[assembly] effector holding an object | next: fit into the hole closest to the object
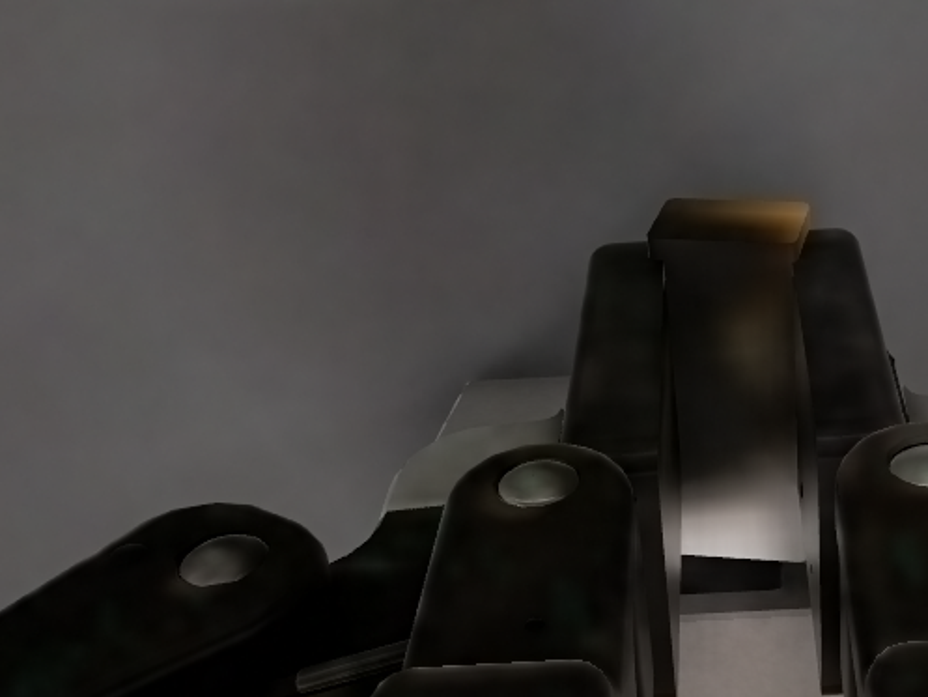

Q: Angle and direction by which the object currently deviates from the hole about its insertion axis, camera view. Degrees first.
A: 10° clockwise
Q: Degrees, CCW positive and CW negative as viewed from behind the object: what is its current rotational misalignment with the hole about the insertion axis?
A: -10°
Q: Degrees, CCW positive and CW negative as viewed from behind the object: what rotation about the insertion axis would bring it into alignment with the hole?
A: 10°
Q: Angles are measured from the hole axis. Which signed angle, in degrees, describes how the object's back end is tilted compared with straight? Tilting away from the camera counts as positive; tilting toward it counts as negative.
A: -11°
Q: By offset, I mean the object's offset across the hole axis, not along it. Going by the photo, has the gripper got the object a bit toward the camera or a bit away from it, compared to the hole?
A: A bit toward the camera, 3 mm.
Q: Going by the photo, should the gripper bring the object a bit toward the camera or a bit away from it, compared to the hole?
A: A bit away from the camera, 3 mm.
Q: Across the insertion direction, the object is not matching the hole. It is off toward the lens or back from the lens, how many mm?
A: Toward the lens, 3 mm.
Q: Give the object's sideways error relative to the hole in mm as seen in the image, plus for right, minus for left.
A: +4 mm
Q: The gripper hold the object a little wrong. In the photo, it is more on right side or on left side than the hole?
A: Right side
